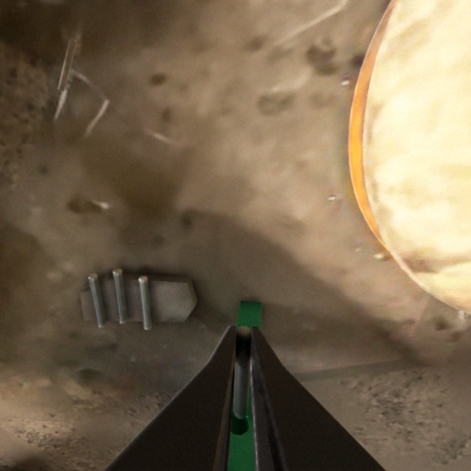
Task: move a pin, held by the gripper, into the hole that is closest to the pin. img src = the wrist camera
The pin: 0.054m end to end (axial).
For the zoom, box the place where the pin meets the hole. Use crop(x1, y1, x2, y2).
crop(190, 360, 300, 470)
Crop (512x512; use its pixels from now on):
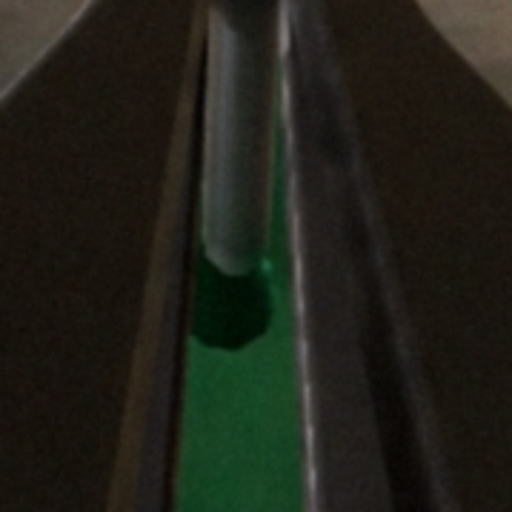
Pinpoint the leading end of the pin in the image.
[235, 247]
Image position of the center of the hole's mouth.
[225, 291]
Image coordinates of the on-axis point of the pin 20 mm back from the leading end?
[240, 119]
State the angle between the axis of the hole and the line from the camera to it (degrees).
33
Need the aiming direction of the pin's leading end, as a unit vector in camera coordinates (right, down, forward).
[-0.02, 0.94, 0.34]
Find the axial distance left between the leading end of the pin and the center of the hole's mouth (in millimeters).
2.3
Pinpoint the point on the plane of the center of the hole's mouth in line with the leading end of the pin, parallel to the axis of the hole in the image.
[235, 262]
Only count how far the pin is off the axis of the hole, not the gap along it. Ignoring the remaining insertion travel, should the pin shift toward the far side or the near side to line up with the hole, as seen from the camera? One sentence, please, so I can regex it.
It should shift toward the near side.
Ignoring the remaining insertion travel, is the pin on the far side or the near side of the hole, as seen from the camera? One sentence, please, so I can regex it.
It is on the far side.
